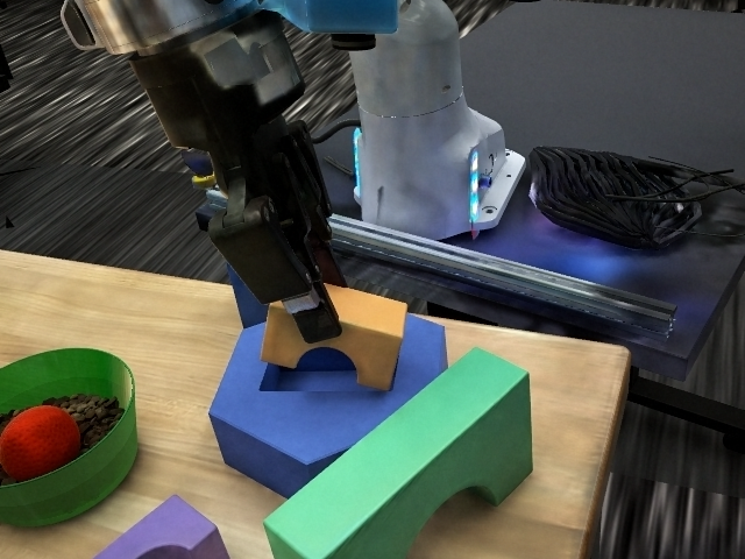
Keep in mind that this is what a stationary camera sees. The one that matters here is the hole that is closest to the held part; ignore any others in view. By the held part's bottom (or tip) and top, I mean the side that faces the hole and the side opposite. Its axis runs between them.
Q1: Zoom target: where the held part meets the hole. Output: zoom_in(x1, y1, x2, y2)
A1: zoom_in(170, 230, 450, 510)
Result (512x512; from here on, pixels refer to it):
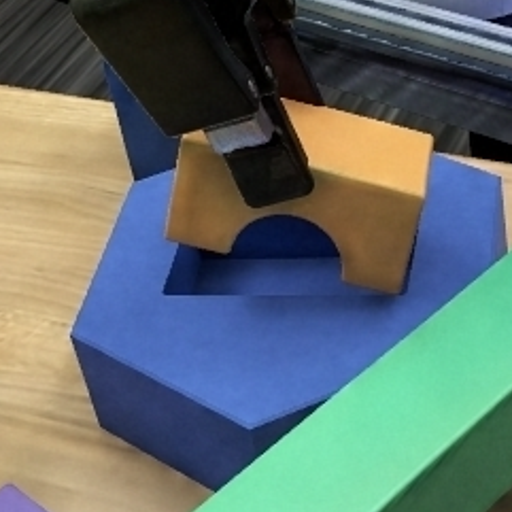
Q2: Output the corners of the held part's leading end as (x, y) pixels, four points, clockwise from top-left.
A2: [186, 176], [407, 230], [400, 298], [162, 241]
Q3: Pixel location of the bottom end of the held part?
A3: [290, 235]
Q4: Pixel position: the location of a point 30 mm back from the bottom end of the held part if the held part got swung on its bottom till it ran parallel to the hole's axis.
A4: [275, 162]
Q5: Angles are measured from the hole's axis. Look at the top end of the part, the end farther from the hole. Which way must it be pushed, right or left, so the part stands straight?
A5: Left
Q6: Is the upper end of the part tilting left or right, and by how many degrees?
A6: Right, 20.6 degrees
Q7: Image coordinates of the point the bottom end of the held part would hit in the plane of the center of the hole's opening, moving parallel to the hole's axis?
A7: [296, 269]
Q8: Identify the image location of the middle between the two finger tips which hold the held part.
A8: [293, 166]
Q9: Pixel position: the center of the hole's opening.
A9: [293, 251]
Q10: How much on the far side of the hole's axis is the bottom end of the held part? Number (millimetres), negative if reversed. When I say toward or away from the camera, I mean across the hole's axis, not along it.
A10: -9.3
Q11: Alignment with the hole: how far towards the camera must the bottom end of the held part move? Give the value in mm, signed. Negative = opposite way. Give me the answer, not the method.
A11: -9.3
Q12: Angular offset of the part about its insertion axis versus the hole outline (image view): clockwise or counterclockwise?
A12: counterclockwise
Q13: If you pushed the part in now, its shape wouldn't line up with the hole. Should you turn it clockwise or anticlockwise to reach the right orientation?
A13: Turn it clockwise.
